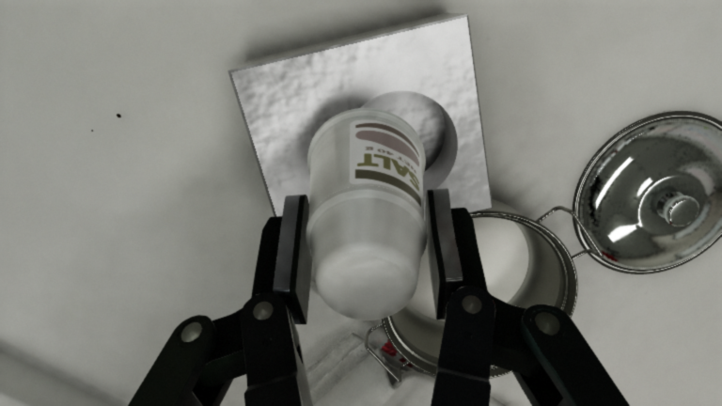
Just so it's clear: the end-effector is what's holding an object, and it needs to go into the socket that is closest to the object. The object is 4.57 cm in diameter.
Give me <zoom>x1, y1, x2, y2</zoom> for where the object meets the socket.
<zoom>230, 70, 550, 390</zoom>
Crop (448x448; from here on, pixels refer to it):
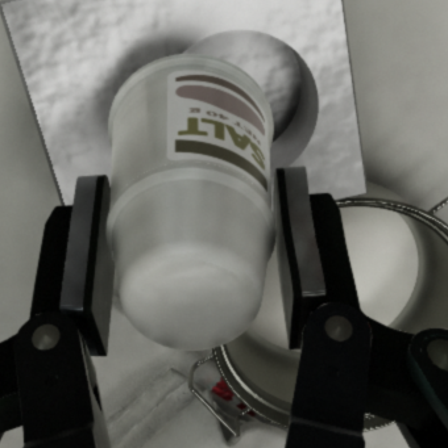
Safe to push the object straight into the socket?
No. Tilt the object's back end 7 degrees right and 12 degrees towards the camera, pivoting on its leading end. Shift the object 14.7 mm right and 5.1 mm away from the camera. Then guide it straight in.
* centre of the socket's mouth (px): (238, 111)
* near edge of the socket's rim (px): (217, 33)
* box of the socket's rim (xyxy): [157, 29, 318, 186]
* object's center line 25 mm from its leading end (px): (189, 179)
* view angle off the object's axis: 30 degrees
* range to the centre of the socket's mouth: 21.0 cm
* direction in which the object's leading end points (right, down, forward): [0.02, -0.57, 0.82]
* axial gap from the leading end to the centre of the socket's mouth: 19.8 mm
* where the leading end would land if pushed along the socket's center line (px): (187, 109)
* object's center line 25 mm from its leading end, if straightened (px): (195, 158)
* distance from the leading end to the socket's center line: 15.6 mm
